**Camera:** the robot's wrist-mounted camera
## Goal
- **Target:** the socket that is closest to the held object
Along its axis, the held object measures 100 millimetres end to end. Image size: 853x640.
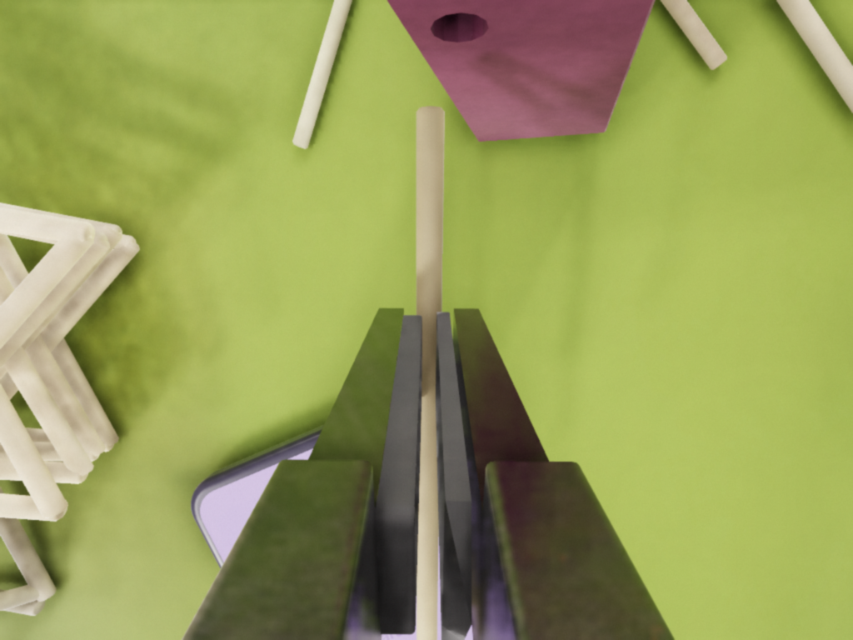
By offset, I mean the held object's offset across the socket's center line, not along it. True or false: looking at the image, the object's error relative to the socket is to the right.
False

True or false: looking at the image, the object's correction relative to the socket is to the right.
True

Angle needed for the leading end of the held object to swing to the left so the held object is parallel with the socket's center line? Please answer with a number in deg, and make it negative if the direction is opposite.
1

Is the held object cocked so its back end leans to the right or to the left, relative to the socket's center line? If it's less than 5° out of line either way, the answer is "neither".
neither

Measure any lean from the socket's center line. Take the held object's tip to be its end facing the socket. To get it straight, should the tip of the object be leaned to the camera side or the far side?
Lean it 7° to the far side.

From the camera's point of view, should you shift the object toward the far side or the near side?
The near side

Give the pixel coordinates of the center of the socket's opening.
(459, 28)

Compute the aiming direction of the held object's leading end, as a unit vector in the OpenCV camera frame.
[0.01, -0.97, -0.25]

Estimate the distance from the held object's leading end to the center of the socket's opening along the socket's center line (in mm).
9.9 mm

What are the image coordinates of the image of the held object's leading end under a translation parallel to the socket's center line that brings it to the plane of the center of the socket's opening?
(430, 35)

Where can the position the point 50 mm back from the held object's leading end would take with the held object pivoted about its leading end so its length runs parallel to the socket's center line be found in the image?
(430, 434)

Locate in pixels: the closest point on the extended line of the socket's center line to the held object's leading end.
(458, 103)
